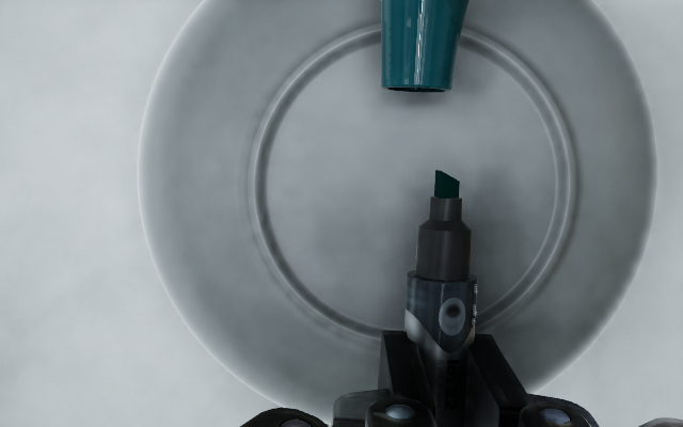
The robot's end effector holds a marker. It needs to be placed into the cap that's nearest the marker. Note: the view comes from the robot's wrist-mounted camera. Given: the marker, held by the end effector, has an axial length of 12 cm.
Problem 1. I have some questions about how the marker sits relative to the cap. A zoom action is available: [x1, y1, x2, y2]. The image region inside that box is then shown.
[200, 40, 530, 370]
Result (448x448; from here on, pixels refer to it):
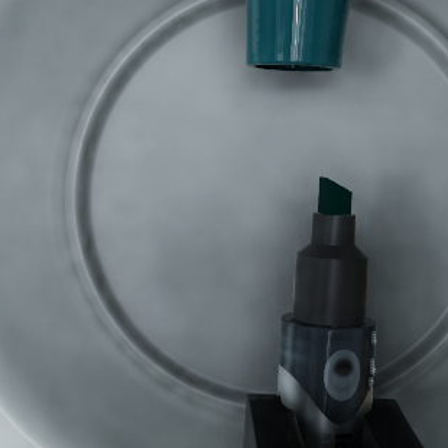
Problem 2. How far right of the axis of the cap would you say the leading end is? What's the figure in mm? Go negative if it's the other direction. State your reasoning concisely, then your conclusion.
Leading end at (331, 177), cap at (293, 67)
Gap along the axis ≈ 18.2 mm
Pushed straight in, it lands at (338, 67)
Its miss has a component of 45.0 px right
Scale that way ≈ 5.97 px/mm
Offset = 45.0 / 5.97 = 7.5 mm
Answer: +7.5
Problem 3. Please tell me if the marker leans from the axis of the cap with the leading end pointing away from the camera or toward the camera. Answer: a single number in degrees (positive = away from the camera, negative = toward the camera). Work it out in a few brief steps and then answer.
If it were straight, the marker would be seen about 92° from end-on
It's seen about 92° from end-on
Its back end leans 92 - 92 = 0°
Answer: 0
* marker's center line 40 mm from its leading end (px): (319, 409)
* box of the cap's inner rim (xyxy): [253, 64, 333, 71]
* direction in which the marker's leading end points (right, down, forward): [0.04, -0.99, -0.10]
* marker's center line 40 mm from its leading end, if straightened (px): (317, 408)
